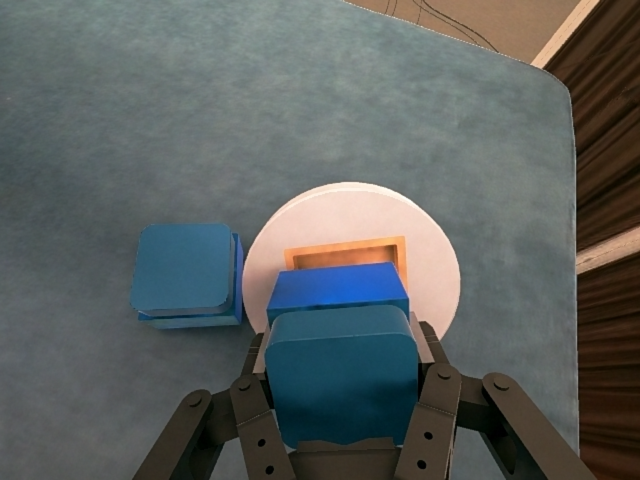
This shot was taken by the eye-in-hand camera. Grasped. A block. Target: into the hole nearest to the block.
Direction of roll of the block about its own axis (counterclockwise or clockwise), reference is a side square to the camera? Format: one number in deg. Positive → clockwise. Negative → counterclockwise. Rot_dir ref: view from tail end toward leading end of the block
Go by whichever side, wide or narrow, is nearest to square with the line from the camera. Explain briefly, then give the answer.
Across its leading end, its midline runs from [286, 319] to [395, 311]
Square to the camera, that would run from [286, 317] to [395, 313]
So it's rolled about 3° counterclockwise
=> -3
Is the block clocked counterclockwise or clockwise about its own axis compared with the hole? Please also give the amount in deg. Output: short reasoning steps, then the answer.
Across its leading end, its midline runs from [286, 319] to [395, 311]
Matched to the hole, that would run from [287, 320] to [395, 310]
So it's rolled about 1° clockwise
=> 1° clockwise
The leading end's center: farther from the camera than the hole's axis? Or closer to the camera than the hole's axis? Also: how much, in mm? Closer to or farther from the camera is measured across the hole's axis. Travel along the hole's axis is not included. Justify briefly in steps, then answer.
Leading end at [340, 315], hole at [349, 296]
Gap along the axis ≈ 20.6 mm
Pushed straight in, it lands at [339, 297]
Its miss has a component of 0.6 px farther from the camera
Scale that way ≈ 1.39 px/mm
Offset = 0.6 / 1.39 = 0.4 mm
=> 0.4 mm farther
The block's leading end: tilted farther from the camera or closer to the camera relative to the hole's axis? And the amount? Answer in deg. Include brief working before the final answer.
If it were straight, the block would be seen about 33° from end-on
It's seen about 34° from end-on
Its tail end leans 34 - 33 = 1° farther from the camera, so its leading end points closer to the camera
=> 1° closer
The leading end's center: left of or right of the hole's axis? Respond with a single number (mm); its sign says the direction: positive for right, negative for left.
-6.3
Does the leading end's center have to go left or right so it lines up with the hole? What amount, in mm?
6.3 mm right
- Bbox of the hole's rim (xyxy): [292, 244, 402, 342]
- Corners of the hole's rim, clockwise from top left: [292, 255], [397, 244], [402, 333], [307, 342]
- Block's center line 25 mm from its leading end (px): [341, 344]
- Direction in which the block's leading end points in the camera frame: [0.03, -0.35, 0.94]
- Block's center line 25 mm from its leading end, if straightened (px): [341, 343]
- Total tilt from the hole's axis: 1°
